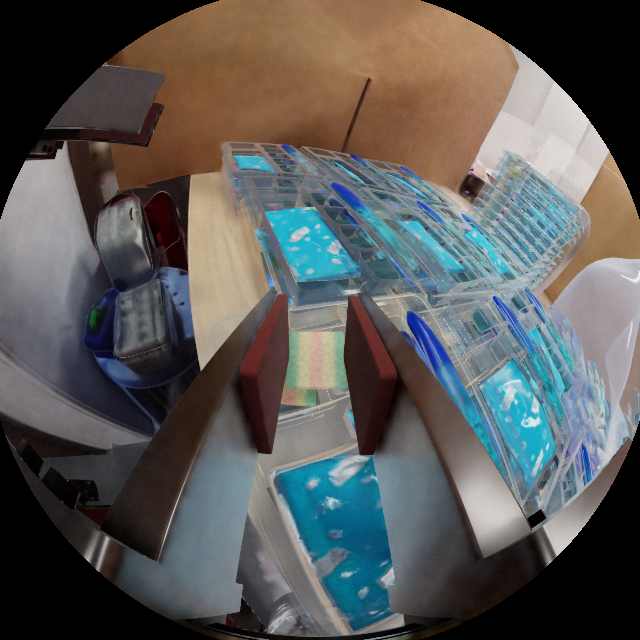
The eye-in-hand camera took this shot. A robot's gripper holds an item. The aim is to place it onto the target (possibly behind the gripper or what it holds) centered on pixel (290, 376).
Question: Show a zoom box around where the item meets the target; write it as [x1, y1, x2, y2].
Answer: [210, 260, 390, 440]
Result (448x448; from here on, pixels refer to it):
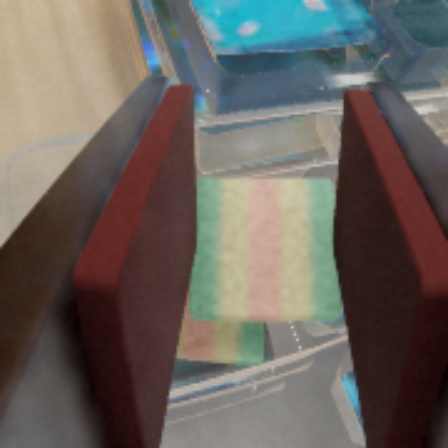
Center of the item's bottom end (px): (264,251)
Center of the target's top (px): (201,290)
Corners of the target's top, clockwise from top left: (143,221), (268,238), (265,363), (125,348)
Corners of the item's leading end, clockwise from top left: (196,185), (331,186), (340,321), (190,322)
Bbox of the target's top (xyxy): [125, 221, 268, 363]
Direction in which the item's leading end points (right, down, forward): [-0.04, 0.54, 0.84]
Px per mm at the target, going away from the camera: 5.8
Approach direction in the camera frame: [-0.24, 0.58, 0.78]

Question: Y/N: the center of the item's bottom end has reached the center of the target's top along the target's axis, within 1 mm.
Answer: No
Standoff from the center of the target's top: 10.6 mm
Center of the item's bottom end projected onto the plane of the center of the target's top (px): (249,279)

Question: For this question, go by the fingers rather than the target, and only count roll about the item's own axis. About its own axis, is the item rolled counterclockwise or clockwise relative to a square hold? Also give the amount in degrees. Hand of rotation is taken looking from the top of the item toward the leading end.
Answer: Counterclockwise, 1°

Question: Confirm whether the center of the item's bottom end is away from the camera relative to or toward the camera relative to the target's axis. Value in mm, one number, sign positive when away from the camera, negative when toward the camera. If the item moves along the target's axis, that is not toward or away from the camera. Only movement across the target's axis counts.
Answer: 5.2

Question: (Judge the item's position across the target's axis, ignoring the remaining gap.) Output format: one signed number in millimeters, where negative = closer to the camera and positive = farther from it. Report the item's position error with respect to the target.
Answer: 5.2

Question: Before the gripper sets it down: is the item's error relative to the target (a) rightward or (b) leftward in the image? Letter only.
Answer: a

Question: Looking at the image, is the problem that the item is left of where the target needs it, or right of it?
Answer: It's right of it.

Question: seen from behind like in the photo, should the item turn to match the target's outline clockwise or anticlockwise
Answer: clockwise

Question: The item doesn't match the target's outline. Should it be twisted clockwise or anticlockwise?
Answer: clockwise

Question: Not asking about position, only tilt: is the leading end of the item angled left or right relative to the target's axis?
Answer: Right

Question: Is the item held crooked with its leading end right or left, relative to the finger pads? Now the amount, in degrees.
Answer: Hard to tell from this view: somewhere between 22° left and 7° right. I'd look again from closer, or from another side.
